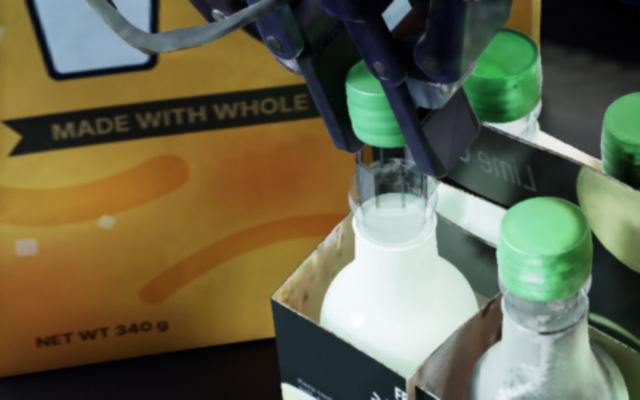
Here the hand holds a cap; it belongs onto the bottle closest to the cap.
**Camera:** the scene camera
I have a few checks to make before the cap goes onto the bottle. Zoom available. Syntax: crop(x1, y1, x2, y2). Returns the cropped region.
crop(310, 30, 480, 200)
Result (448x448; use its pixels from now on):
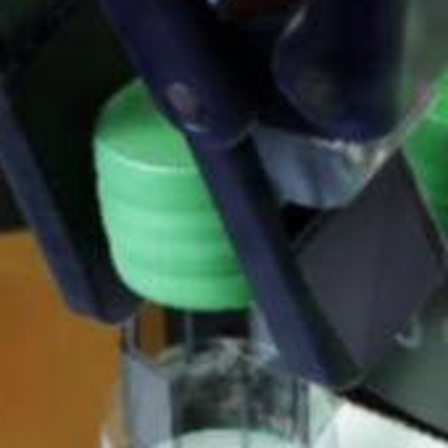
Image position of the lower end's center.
[232, 250]
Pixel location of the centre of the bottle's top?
[213, 322]
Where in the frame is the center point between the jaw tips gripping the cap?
[257, 292]
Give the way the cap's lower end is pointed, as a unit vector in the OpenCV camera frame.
[0.17, 0.83, 0.53]
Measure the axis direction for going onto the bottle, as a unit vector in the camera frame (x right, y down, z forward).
[0.06, 0.73, 0.68]
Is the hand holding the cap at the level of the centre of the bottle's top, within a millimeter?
No
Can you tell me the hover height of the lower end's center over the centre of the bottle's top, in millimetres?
9.2 mm
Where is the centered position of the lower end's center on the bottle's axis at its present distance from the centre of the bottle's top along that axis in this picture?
[210, 258]
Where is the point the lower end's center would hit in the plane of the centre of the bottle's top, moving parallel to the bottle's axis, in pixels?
[236, 314]
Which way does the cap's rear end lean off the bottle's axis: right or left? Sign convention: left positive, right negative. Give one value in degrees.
6
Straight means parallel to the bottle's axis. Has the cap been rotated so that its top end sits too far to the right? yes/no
no
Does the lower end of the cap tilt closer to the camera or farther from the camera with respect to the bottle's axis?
Closer
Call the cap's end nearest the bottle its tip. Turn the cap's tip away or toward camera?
away
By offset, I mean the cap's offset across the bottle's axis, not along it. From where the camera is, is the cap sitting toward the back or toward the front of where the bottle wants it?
back
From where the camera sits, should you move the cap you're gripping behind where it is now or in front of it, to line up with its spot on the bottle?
In front
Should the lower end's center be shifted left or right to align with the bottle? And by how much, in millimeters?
Left, 2.5 mm
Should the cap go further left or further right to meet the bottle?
left
